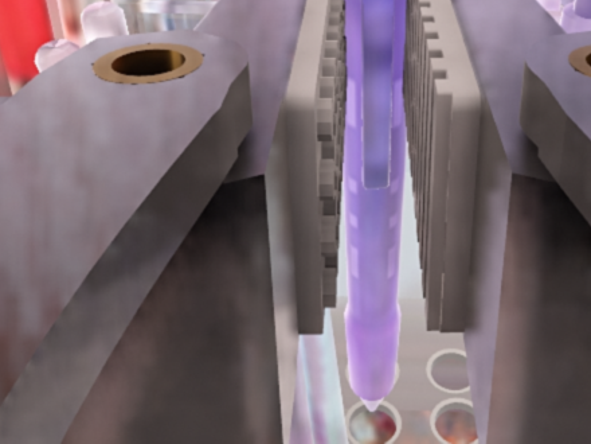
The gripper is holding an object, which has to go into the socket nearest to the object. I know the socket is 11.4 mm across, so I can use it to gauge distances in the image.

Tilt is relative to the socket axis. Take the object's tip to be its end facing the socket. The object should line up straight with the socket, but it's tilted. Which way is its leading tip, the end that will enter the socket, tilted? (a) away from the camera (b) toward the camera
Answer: a
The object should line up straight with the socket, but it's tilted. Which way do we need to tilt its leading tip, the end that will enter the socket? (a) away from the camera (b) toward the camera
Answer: b
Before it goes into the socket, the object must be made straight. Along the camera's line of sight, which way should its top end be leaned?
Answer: Away from the camera
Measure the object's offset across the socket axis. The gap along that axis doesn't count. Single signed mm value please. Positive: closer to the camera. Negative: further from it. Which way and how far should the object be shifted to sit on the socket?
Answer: 3
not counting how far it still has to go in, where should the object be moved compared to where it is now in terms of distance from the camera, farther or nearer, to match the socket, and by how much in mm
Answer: nearer, 3 mm
